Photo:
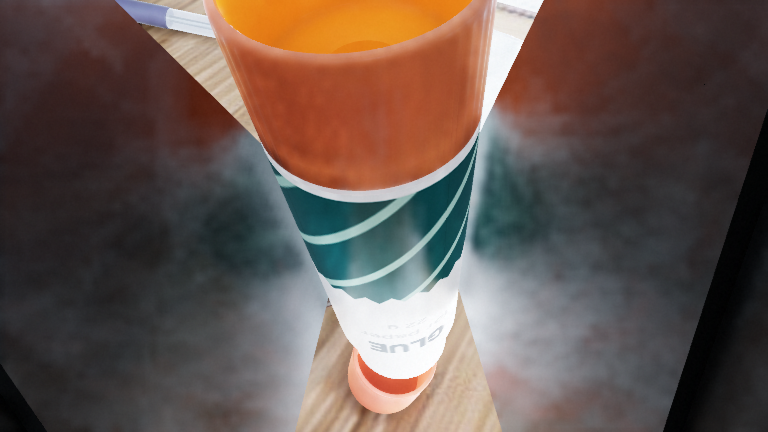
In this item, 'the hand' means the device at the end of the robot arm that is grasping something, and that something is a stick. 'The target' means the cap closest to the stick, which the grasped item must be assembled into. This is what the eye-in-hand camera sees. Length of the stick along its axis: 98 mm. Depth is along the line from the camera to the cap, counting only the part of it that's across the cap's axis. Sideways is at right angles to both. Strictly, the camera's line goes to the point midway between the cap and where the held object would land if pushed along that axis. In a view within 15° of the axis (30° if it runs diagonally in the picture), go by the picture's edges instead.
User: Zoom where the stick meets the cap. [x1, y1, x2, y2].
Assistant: [210, 32, 610, 432]
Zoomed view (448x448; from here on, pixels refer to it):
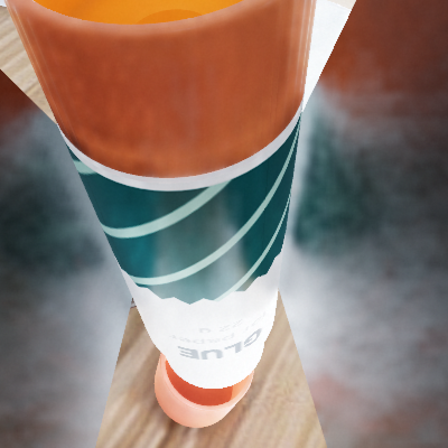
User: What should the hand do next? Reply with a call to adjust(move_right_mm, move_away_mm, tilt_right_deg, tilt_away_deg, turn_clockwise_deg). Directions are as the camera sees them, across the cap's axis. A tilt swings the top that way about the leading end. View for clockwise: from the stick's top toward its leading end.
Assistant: adjust(1.7, 4.5, 11, 6, 0)
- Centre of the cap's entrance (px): (207, 361)
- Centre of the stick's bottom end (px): (213, 336)
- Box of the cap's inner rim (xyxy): [164, 319, 249, 406]
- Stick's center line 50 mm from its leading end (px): (197, 227)
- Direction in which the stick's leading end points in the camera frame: [0.08, 0.54, 0.84]
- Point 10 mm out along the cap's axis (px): (214, 349)
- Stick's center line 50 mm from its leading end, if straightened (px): (269, 226)
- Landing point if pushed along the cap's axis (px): (195, 372)
